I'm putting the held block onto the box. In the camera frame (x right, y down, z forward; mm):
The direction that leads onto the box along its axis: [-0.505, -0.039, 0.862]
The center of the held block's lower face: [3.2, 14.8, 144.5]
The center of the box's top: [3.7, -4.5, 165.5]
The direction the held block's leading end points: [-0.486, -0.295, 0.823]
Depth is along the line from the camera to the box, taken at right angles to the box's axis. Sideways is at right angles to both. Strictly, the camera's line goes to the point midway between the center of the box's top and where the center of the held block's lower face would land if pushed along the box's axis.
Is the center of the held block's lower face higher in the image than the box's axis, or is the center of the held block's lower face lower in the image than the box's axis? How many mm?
lower, 19.8 mm
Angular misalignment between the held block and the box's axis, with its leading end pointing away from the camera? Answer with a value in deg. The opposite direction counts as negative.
-2.1
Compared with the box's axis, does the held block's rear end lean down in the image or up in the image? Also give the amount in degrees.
down, 14.8 degrees
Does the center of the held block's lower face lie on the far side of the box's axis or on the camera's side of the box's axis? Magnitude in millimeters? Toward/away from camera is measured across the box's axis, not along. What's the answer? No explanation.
camera's side, 8.6 mm
